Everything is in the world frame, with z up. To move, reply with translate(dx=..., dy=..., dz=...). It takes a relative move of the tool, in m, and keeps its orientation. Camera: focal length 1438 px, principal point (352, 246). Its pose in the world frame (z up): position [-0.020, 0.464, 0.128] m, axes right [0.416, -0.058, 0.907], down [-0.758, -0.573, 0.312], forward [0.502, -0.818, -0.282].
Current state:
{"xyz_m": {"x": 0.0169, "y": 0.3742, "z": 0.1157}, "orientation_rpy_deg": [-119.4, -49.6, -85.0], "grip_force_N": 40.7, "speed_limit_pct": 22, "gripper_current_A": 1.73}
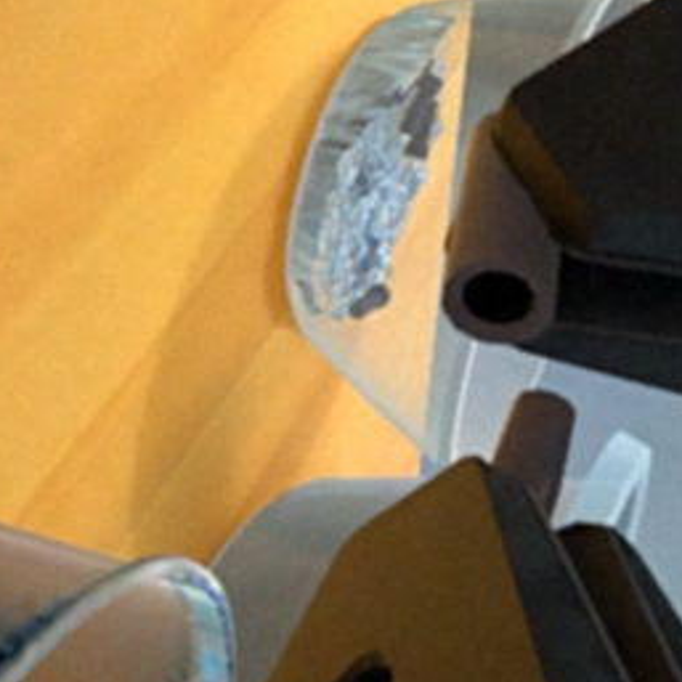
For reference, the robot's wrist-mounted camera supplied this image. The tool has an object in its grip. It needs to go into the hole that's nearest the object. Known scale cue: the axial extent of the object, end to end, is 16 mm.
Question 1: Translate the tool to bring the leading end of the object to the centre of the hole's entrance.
translate(dx=0.0064, dy=0.0010, dz=-0.0061)
